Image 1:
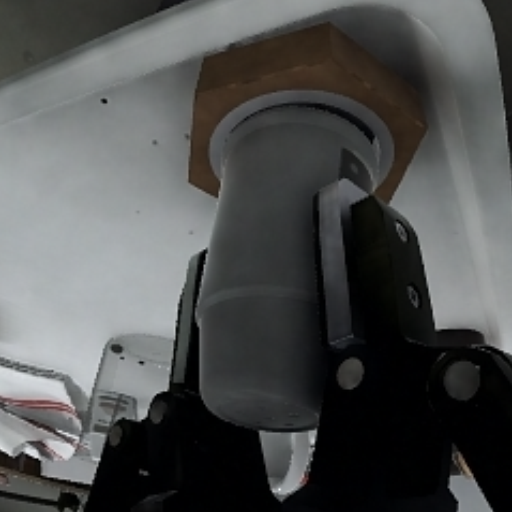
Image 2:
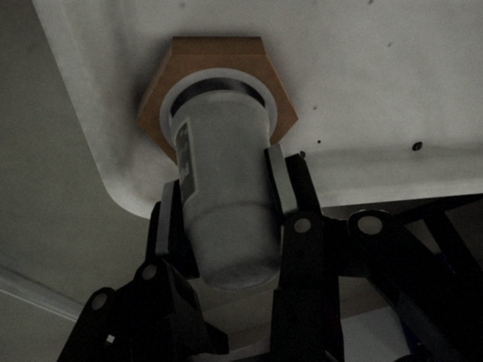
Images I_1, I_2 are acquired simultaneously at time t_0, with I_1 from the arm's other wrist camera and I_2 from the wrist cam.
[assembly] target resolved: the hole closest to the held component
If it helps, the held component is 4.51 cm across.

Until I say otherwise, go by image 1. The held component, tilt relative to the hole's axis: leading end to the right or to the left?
right
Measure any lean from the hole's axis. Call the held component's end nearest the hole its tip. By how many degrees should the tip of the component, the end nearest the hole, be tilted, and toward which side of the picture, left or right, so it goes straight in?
5° to the left
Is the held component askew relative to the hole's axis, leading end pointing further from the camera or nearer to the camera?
further
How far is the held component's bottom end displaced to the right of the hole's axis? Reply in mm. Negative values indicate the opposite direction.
-0.6
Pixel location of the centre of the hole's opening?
(301, 160)
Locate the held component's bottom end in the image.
(299, 168)
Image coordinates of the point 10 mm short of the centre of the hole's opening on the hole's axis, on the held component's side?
(301, 187)
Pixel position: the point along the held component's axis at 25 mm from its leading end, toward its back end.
(291, 235)
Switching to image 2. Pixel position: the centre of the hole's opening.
(219, 121)
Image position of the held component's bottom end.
(220, 128)
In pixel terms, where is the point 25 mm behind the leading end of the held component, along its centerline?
(226, 170)
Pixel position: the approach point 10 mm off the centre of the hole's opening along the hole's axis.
(220, 135)
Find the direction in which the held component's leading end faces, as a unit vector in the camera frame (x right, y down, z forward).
[-0.14, -0.79, 0.59]
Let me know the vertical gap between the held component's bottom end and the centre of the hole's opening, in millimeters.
3.7 mm
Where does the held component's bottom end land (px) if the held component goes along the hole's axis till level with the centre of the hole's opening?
(219, 123)
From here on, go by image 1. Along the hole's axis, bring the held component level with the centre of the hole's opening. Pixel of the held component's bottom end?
(299, 158)
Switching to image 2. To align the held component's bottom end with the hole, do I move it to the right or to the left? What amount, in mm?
left, 0.2 mm
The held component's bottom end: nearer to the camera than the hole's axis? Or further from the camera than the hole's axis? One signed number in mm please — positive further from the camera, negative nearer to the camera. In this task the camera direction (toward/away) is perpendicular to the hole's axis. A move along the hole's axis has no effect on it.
1.1
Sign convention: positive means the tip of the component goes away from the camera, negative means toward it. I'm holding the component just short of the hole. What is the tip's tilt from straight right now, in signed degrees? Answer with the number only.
-7
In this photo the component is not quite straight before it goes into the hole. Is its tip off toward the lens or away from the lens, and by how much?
Toward the lens, 7°
